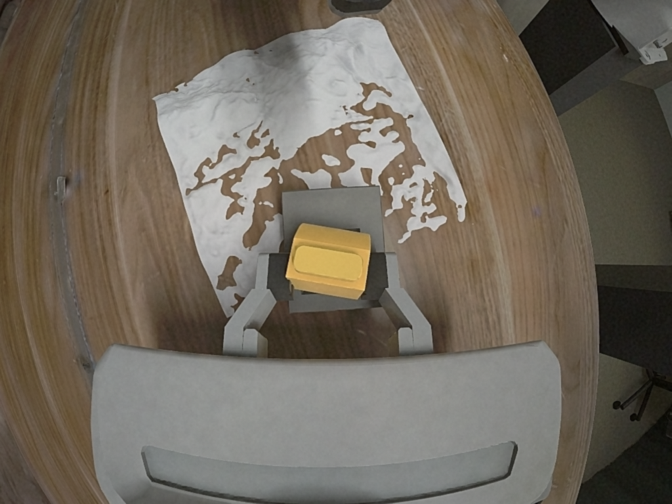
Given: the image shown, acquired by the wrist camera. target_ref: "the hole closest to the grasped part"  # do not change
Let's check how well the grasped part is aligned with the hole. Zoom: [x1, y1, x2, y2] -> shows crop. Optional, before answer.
[270, 220, 390, 340]
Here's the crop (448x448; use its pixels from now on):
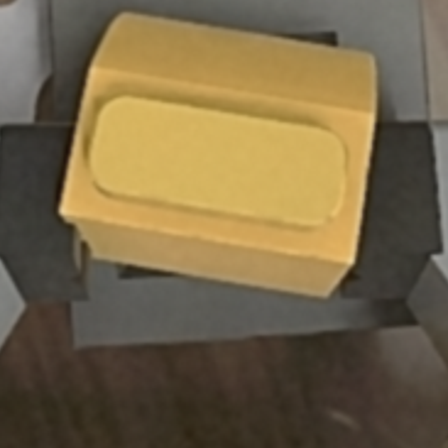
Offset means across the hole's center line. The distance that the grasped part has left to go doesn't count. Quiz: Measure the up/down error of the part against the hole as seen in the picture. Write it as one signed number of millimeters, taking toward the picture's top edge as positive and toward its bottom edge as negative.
-0.9 mm
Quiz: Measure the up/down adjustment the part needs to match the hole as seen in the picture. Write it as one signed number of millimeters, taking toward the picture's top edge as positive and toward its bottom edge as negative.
+0.9 mm
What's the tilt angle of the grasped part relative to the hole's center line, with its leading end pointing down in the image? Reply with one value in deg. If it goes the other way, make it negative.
+15
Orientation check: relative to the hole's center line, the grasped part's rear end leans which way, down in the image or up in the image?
Up
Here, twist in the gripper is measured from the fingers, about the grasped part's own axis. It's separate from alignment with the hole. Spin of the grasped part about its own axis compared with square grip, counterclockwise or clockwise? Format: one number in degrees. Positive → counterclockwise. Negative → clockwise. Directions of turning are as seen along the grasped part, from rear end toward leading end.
-10
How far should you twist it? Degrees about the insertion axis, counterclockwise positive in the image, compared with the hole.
+14
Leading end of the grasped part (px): (227, 162)
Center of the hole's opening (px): (226, 155)
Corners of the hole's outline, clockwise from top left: (101, 46), (336, 31), (352, 263), (117, 279)
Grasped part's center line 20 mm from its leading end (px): (229, 120)
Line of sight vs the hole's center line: 1°
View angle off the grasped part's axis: 14°
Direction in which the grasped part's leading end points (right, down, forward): [-0.03, 0.28, 0.96]
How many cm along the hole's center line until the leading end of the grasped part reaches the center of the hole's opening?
Can't tell exactly from nearly end-on: probably 0.00 to 1.40 cm. A side view would settle it.
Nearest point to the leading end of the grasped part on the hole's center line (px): (227, 156)
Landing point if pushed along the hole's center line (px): (226, 161)
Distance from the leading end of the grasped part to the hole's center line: 0.09 cm
